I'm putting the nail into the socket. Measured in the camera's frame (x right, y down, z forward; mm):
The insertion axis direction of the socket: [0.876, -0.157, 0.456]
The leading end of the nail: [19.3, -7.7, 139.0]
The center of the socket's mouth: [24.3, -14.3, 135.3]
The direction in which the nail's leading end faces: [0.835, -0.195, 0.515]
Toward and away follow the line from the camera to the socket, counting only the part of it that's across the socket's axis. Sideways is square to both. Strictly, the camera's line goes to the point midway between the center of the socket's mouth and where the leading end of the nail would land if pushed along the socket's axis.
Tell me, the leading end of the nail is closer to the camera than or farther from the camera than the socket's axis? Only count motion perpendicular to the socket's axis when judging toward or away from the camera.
Farther
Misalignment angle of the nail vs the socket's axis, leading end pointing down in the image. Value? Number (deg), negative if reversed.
-2
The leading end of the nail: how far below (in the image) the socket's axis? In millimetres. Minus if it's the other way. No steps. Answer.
5.9
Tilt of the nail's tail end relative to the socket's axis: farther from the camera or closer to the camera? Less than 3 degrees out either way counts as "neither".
Closer
